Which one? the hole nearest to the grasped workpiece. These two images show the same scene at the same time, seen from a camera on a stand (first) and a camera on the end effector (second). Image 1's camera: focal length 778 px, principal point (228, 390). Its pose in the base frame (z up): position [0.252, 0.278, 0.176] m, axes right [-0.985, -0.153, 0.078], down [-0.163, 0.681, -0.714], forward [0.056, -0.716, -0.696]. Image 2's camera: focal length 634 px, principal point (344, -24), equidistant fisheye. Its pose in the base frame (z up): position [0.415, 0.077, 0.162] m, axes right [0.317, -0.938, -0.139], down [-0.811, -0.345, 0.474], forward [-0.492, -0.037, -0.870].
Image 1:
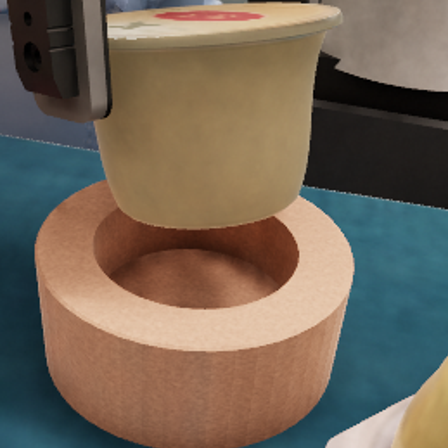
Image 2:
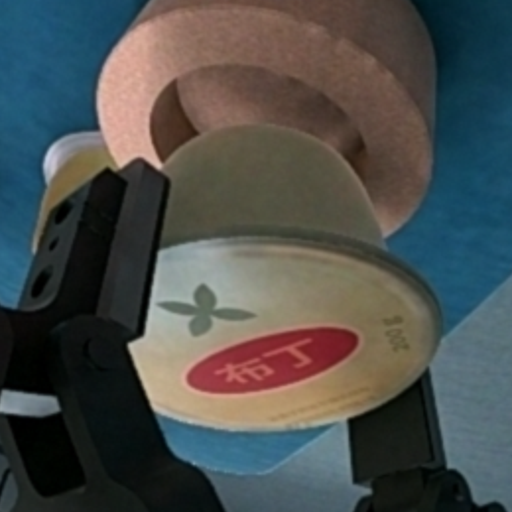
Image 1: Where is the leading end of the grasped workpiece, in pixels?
(208, 200)

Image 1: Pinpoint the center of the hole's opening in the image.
(196, 244)

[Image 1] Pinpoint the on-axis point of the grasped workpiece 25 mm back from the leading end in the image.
(202, 114)

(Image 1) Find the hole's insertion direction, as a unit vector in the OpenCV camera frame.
[-0.08, 0.71, 0.70]

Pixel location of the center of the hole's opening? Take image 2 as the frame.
(255, 155)

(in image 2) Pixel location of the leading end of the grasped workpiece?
(257, 199)

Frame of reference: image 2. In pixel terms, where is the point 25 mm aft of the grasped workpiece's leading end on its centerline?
(258, 270)

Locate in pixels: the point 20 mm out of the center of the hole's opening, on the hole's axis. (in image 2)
(236, 208)

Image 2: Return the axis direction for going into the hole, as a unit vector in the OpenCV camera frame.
[0.14, -0.47, 0.87]

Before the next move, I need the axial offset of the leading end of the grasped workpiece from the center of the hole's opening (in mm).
13.2

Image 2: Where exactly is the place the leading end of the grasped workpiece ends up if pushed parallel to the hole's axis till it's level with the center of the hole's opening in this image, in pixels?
(268, 165)

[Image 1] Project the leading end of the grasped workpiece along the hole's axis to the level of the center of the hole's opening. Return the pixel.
(206, 238)

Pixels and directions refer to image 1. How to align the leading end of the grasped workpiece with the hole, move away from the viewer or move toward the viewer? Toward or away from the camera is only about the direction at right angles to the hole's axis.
Toward

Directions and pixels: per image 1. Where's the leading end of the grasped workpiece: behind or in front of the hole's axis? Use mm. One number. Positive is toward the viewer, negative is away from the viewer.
-4.0

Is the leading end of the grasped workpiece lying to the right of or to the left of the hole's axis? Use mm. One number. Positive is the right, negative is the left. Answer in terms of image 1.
2.8

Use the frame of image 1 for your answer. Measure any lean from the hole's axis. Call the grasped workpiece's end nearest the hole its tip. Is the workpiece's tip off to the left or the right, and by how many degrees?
The right, 7.7°

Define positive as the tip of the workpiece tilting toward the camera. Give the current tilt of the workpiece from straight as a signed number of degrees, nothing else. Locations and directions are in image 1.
13.6

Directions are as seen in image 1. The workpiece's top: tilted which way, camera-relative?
Away from the camera.
